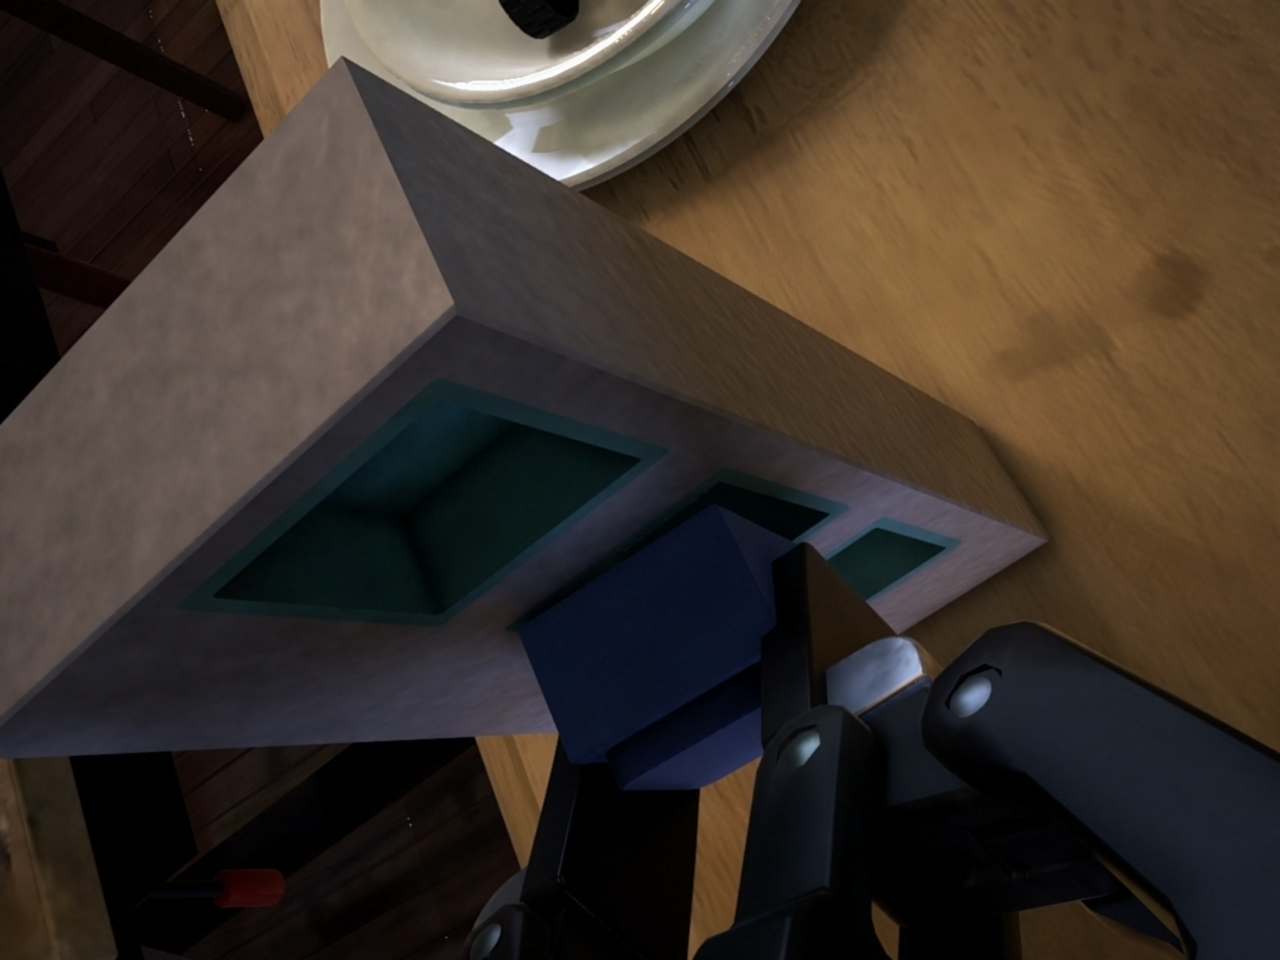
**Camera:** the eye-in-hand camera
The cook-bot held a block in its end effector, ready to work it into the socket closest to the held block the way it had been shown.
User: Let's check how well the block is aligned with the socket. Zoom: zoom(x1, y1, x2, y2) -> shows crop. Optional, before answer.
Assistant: zoom(410, 220, 1100, 910)
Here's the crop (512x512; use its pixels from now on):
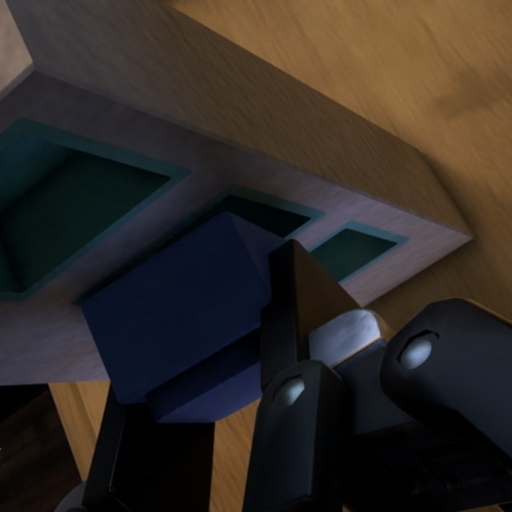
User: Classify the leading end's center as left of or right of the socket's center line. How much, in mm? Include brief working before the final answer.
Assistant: Leading end at (190, 270), socket at (204, 256)
Gap along the axis ≈ 1.4 mm
Pushed straight in, it lands at (187, 264)
Its miss has a component of 19.2 px left
Scale that way ≈ 5.43 px/mm
Offset = 19.2 / 5.43 = 3.5 mm
Answer: left, 3.5 mm
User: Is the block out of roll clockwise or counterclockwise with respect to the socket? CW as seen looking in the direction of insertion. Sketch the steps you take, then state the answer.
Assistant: Across its leading end, its midline runs from (123, 313) to (261, 226)
Matched to the socket, that would run from (128, 313) to (257, 224)
So it's rolled about 7° clockwise
Answer: clockwise
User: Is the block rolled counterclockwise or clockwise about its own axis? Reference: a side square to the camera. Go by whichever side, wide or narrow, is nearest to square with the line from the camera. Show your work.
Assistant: Across its leading end, its midline runs from (123, 313) to (261, 226)
Square to the camera, that would run from (112, 307) to (267, 234)
So it's rolled about 20° counterclockwise
Answer: counterclockwise
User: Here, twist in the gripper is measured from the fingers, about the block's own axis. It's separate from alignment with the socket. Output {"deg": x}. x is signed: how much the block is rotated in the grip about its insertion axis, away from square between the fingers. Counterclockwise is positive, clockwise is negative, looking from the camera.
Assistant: {"deg": -6}
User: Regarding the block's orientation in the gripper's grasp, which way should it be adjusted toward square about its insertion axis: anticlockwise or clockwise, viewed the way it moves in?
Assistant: Anticlockwise
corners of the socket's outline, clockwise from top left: (86, 298), (228, 193), (312, 218), (185, 305)
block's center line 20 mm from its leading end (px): (236, 369)
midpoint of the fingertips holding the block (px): (238, 335)
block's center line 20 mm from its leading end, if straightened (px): (238, 368)
